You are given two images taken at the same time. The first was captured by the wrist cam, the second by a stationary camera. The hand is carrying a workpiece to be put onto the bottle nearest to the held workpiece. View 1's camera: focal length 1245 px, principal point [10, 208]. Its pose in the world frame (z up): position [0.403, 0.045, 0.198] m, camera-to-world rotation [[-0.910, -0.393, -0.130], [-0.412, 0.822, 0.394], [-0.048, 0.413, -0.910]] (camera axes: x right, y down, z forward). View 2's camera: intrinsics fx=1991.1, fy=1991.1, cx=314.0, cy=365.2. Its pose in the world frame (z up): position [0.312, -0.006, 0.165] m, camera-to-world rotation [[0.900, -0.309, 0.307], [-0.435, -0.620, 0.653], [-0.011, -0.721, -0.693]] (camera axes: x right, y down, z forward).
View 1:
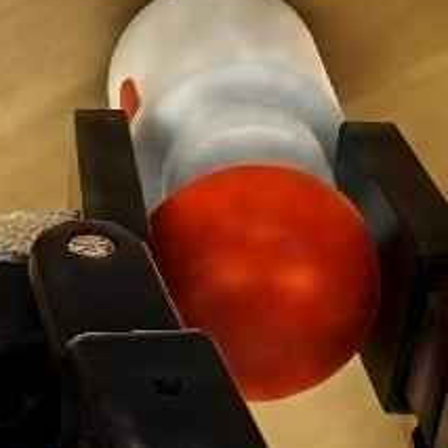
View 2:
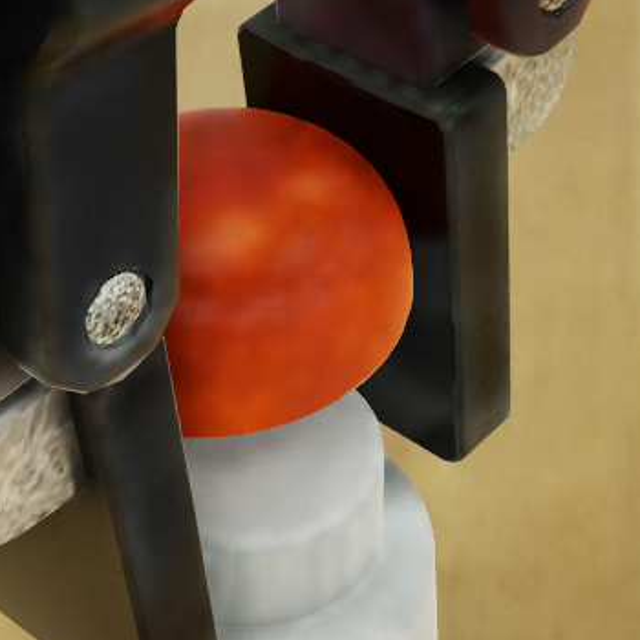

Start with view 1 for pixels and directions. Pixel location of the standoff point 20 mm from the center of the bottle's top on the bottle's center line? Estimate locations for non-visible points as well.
[274, 279]
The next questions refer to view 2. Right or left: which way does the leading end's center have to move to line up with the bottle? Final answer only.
Right
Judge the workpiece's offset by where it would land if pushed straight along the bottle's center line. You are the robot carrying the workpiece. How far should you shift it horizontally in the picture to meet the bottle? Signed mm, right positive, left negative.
+1.5 mm
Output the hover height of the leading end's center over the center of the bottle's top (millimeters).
11.8
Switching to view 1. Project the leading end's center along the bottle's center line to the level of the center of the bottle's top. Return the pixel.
[237, 231]
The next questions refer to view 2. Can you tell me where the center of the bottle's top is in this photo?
[245, 441]
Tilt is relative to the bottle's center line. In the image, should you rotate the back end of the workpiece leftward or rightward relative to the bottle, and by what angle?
Rightward, 3°
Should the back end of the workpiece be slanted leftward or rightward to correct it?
It should be slanted rightward.
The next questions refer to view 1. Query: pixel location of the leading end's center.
[248, 273]
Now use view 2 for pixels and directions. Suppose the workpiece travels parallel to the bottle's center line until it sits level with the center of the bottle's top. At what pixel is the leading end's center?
[225, 410]
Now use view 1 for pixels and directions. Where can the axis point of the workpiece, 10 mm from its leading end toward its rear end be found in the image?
[262, 316]
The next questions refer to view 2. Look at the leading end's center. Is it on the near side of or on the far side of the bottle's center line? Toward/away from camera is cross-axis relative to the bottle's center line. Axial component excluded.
Far side
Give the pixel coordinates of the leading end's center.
[219, 302]
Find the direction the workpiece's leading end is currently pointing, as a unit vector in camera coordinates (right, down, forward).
[0.07, 0.72, 0.69]
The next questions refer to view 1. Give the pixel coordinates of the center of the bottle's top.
[251, 206]
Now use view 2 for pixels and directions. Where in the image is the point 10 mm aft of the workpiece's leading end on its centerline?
[205, 201]
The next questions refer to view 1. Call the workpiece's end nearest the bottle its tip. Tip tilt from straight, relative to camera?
3° toward the camera.
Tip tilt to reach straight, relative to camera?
3° away from the camera.
